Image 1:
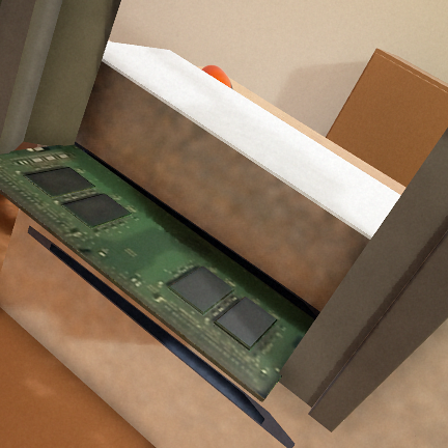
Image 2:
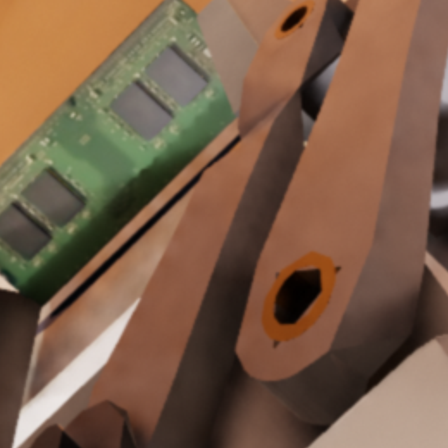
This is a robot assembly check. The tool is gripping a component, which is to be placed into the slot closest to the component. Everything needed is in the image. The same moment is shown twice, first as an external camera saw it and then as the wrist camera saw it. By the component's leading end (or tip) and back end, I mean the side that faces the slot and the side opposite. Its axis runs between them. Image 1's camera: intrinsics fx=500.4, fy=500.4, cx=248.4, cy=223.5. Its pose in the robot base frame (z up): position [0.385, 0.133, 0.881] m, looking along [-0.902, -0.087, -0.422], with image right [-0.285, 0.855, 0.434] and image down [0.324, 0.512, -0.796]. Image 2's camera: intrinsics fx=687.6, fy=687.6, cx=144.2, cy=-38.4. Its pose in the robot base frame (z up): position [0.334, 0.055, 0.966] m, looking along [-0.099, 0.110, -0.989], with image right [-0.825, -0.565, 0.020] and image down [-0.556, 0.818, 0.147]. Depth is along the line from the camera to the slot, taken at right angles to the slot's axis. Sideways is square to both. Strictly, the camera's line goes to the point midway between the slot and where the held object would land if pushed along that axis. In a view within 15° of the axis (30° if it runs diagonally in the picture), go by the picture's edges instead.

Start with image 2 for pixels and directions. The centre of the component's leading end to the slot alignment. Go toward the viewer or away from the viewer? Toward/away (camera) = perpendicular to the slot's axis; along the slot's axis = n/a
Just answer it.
Away
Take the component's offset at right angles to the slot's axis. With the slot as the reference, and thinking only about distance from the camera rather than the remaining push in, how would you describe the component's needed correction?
Further from the camera
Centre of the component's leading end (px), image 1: [186, 227]
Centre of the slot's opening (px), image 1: [195, 232]
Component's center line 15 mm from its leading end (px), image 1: [145, 246]
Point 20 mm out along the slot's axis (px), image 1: [141, 257]
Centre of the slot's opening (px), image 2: [165, 209]
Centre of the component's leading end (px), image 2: [153, 198]
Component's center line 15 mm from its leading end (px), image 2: [102, 152]
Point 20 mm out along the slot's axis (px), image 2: [100, 148]
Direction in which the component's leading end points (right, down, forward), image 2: [0.72, 0.69, 0.12]
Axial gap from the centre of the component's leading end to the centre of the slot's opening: 4.6 mm
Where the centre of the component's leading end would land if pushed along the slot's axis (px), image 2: [168, 212]
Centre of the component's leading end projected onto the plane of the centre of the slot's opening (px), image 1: [197, 223]
